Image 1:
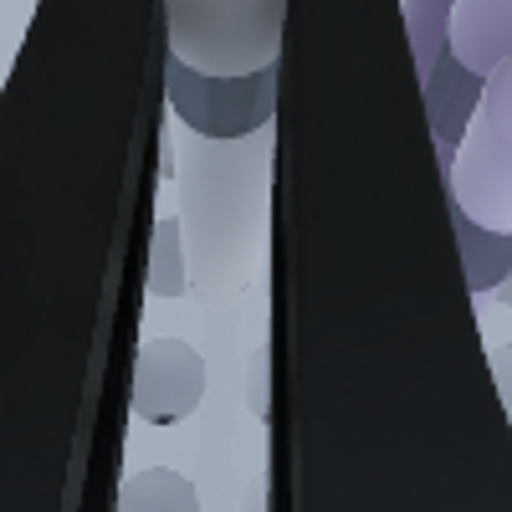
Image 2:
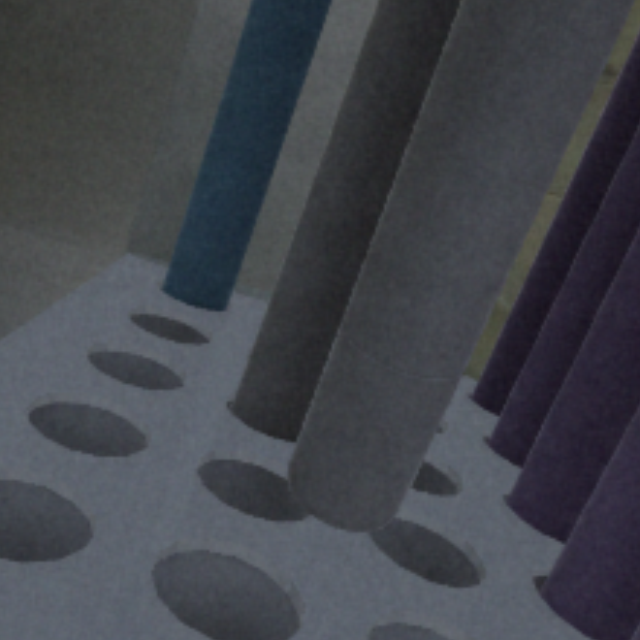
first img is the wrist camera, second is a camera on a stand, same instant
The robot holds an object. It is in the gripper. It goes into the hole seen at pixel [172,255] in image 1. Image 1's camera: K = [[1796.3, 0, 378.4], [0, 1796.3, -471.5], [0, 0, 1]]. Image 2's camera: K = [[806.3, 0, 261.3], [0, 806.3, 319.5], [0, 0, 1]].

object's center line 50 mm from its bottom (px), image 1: (222, 197)

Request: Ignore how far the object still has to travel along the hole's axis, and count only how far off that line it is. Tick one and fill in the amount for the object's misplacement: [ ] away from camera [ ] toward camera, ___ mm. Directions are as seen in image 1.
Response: Toward camera, 2 mm

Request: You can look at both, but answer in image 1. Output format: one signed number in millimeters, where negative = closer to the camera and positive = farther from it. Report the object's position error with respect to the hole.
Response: -2

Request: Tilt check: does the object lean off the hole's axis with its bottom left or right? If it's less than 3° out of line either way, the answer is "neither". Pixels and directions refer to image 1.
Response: neither
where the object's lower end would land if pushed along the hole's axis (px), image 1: (219, 279)

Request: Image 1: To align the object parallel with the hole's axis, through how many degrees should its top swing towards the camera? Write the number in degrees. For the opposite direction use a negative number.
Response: -7.5

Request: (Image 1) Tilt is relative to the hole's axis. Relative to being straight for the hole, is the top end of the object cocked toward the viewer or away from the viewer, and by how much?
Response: Toward the viewer, 7.5°
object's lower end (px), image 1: (220, 273)
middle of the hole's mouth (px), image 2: (257, 483)
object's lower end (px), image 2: (338, 499)
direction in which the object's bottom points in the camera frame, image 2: [-0.28, 0.87, 0.41]
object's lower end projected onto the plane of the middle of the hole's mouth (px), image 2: (326, 526)
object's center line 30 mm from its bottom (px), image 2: (507, 94)
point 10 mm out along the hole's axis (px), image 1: (173, 230)
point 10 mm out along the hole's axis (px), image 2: (300, 368)
